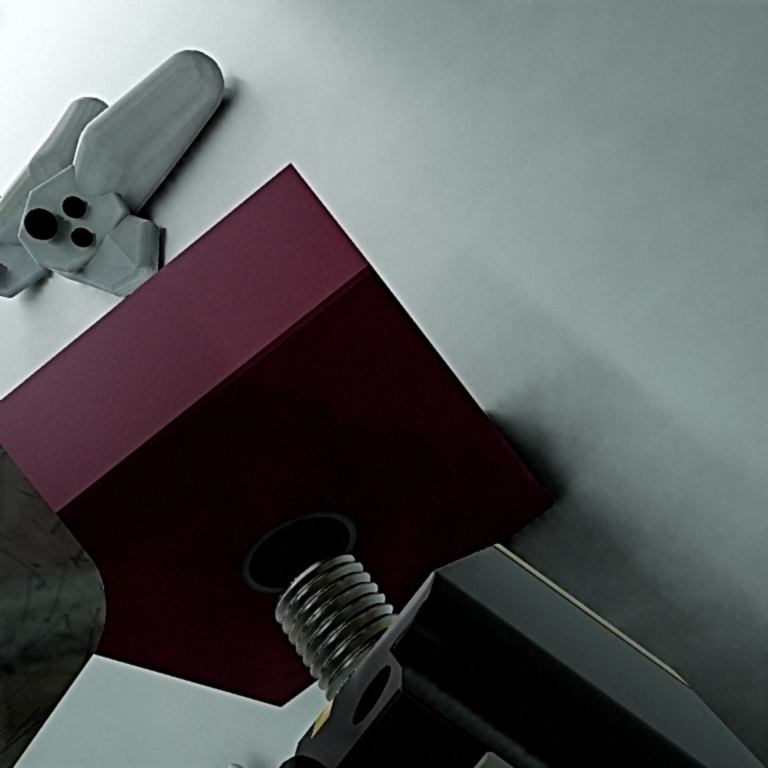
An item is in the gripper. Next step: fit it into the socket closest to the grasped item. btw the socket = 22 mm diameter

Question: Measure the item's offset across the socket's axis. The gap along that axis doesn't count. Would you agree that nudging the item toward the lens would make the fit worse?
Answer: Yes
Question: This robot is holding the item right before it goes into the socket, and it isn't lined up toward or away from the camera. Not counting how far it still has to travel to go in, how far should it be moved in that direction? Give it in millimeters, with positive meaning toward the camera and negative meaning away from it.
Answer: -2.6 mm
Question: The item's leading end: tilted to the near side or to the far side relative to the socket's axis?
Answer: Near side
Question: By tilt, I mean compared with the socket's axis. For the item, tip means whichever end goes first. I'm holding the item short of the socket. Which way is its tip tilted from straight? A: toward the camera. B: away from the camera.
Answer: A
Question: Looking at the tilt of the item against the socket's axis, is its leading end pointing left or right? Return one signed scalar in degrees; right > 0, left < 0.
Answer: -10.3
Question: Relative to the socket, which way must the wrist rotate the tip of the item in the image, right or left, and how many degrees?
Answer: Right, 10.3 degrees
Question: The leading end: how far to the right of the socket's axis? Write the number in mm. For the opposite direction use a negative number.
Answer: -0.2
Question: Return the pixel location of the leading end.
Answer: x=312, y=582
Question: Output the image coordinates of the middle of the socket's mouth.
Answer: x=300, y=553
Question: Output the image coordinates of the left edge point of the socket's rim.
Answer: x=251, y=577
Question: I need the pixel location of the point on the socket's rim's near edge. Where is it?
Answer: x=288, y=525
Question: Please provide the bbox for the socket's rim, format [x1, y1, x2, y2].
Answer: [249, 516, 349, 588]
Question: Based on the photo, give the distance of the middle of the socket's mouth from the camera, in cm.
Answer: 15.5 cm
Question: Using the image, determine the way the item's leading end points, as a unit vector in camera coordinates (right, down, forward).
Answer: [-0.59, -0.65, 0.48]
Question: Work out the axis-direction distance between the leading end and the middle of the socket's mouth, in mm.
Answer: 9.0
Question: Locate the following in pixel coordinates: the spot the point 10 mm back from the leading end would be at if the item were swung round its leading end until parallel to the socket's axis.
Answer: x=331, y=625
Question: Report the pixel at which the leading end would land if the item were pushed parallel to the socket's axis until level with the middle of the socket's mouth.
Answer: x=297, y=547
